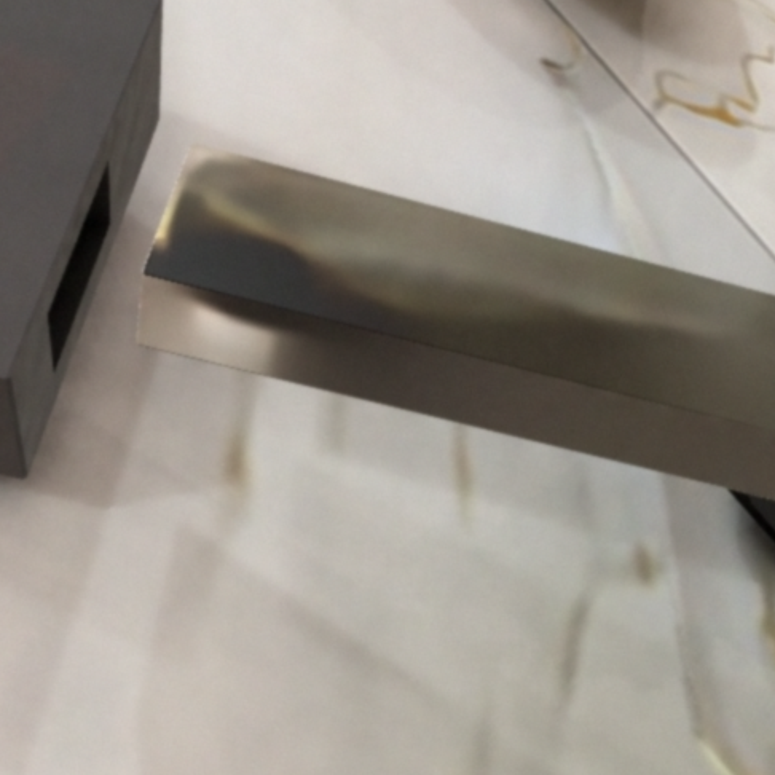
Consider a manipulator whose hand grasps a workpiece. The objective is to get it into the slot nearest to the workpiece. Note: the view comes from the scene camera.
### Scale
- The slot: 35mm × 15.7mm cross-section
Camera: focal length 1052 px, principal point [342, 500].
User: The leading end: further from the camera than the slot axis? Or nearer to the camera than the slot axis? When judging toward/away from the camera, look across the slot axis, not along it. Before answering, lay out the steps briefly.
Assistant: Leading end at [163, 240], slot at [81, 265]
Gap along the axis ≈ 14.0 mm
Pushed straight in, it lands at [76, 219]
Its miss has a component of 13.5 px nearer to the camera
Scale that way ≈ 1.37 px/mm
Offset = 13.5 / 1.37 = 9.9 mm
Answer: nearer

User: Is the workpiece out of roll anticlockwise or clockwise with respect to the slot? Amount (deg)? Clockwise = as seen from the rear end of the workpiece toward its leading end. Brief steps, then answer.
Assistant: Across its leading end, its midline runs from [160, 275] to [167, 202]
Matched to the slot, that would run from [161, 270] to [166, 207]
So it's rolled about 9° clockwise
Answer: clockwise, 9 deg

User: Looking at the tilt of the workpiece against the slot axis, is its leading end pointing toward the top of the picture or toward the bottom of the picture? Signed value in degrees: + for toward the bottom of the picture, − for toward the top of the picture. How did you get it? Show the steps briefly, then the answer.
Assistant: Leading end at [163, 240]
50 mm back along its center line: [465, 316]
If it were straight, that would be at [467, 314]
The difference has a component of 2.7 px toward the bottom of the picture
At about 6.27 px/mm, that's 2.7 / 6.27 = 0.4 mm
Its rear end leans asin(0.4 / 50) = 0° that way
Answer: 0

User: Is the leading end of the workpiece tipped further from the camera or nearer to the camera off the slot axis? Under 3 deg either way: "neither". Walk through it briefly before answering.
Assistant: If it were straight, the workpiece would be seen about 82° from end-on
It's seen about 83° from end-on
Its rear end leans 83 - 82 = 1° further from the camera, so its leading end points nearer to the camera
Answer: neither

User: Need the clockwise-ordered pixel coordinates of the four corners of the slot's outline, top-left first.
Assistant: [108, 158], [110, 223], [53, 374], [47, 314]
